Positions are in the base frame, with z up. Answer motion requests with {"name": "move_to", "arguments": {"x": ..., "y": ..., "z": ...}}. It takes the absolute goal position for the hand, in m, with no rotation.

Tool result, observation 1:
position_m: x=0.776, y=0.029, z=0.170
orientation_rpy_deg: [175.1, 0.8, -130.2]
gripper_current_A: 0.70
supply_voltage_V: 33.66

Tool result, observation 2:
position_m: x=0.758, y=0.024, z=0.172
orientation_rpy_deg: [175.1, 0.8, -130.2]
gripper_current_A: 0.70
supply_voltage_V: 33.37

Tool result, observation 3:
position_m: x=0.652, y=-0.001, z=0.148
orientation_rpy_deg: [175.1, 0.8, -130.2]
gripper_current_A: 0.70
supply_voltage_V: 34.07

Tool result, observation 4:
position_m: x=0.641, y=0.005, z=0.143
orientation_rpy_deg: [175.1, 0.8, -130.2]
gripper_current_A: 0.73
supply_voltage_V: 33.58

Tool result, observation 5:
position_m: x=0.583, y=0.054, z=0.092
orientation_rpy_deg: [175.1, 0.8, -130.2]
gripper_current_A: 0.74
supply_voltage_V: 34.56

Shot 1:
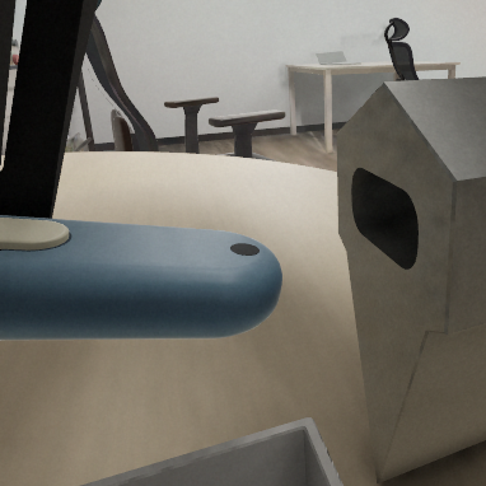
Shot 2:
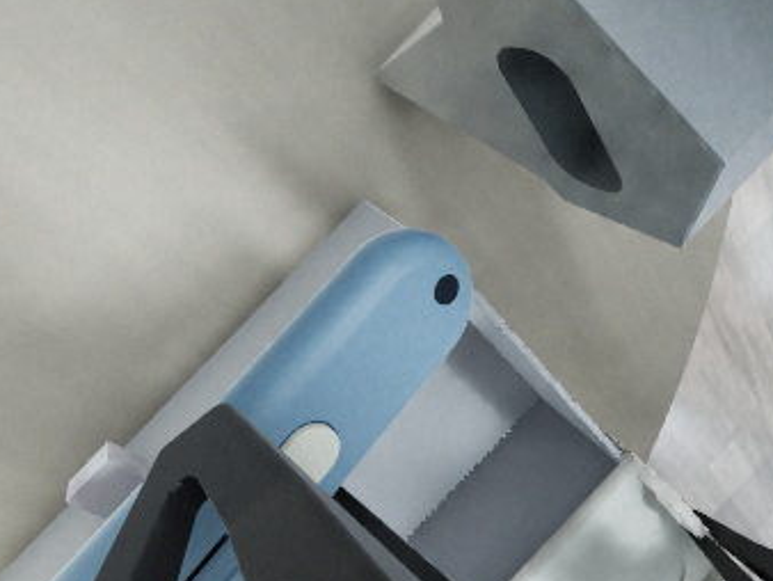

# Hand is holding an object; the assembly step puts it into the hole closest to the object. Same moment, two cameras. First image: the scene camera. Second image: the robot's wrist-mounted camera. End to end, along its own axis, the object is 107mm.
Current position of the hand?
x=0.583, y=0.054, z=0.092
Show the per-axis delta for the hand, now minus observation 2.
x=-0.175, y=0.030, z=-0.080
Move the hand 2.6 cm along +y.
{"name": "move_to", "arguments": {"x": 0.583, "y": 0.080, "z": 0.092}}
